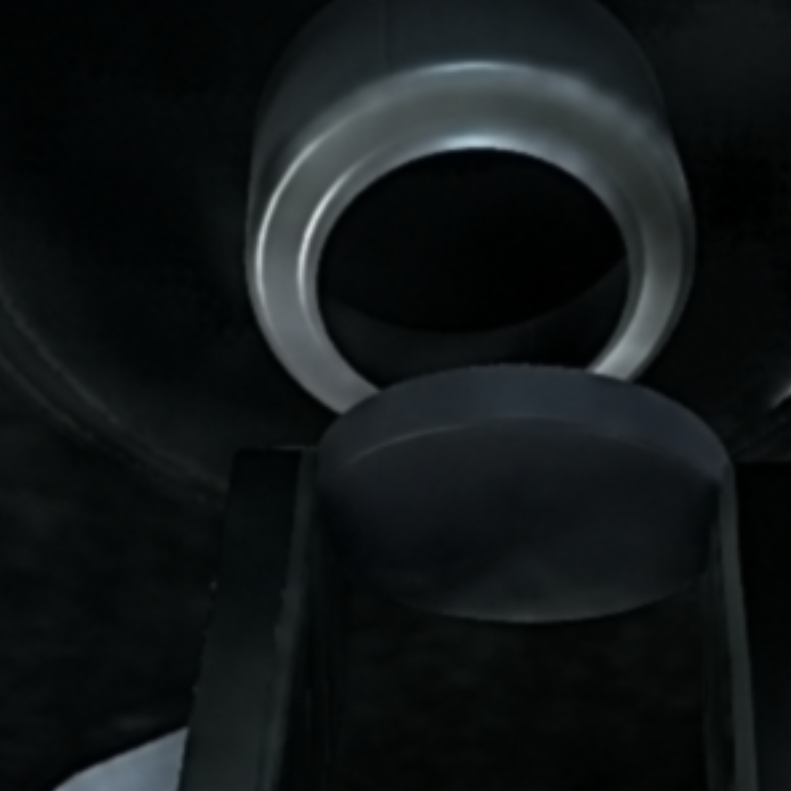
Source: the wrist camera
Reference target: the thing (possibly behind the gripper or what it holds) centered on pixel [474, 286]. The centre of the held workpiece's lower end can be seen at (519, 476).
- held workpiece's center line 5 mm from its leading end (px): (518, 529)
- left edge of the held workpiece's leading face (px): (316, 479)
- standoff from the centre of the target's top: 27 mm
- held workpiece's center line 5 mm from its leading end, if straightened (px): (525, 516)
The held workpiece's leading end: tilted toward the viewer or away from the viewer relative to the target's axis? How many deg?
19° toward
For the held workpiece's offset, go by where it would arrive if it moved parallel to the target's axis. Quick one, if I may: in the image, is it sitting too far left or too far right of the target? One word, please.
right
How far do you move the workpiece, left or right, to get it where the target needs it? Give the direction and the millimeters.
2 mm left
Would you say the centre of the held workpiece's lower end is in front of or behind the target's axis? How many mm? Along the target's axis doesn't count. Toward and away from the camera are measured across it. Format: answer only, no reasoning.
2 mm behind
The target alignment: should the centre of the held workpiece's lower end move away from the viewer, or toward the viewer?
toward
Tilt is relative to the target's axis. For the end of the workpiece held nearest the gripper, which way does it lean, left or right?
left
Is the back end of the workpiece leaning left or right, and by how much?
Left, 7°
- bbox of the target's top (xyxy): [306, 133, 637, 418]
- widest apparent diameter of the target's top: 333 px
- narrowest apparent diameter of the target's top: 282 px
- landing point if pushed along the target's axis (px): (496, 300)
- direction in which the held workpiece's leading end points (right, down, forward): [0.05, -0.86, 0.52]
